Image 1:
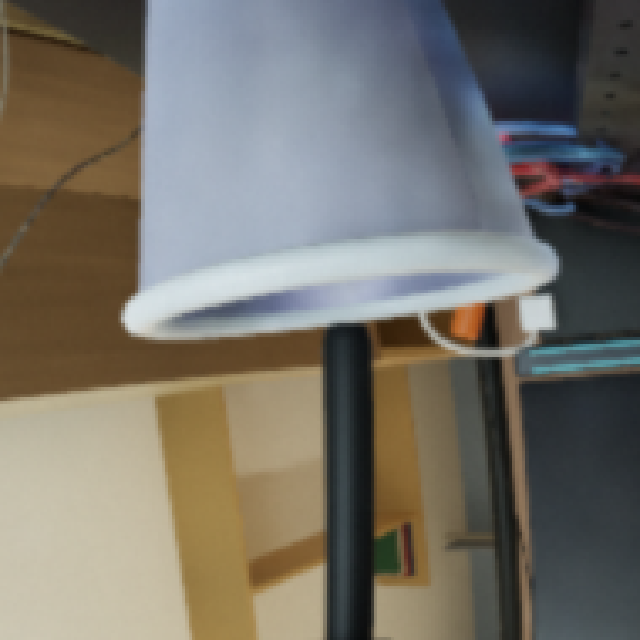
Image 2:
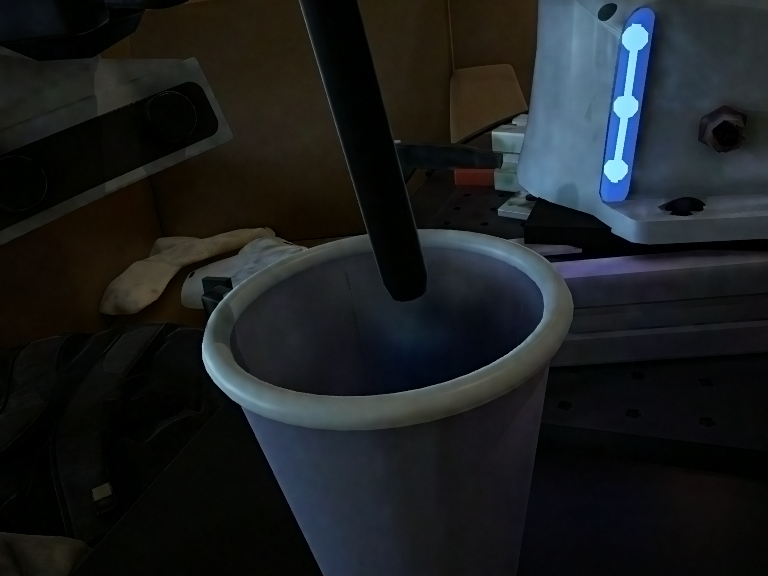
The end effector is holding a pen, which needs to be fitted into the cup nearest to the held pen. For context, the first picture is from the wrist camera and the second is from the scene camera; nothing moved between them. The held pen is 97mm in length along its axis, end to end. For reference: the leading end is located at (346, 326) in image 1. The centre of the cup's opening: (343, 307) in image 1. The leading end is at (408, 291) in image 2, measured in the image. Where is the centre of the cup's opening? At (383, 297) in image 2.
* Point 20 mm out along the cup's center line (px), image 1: (356, 404)
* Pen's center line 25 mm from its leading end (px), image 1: (349, 442)
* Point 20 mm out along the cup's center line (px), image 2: (371, 221)
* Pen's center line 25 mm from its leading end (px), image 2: (382, 194)
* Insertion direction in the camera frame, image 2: [0.13, 0.88, 0.45]
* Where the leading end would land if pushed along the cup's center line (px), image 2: (410, 303)
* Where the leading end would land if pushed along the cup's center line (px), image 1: (343, 311)

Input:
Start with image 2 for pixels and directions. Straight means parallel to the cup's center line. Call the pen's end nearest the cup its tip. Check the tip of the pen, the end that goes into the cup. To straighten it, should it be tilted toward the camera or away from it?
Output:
Toward the camera

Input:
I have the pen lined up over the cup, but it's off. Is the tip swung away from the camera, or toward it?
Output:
Away from the camera.

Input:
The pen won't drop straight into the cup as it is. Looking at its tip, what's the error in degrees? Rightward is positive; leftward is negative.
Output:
+7.0°

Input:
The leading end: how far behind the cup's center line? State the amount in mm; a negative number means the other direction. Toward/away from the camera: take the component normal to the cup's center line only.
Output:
-4.9

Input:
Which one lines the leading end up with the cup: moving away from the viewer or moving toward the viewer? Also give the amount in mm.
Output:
4.9 mm away

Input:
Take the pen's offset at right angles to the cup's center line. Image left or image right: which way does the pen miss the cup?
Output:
Image right

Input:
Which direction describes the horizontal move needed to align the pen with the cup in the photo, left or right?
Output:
Left

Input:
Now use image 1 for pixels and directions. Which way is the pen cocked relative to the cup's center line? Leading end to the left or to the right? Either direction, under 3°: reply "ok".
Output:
Right
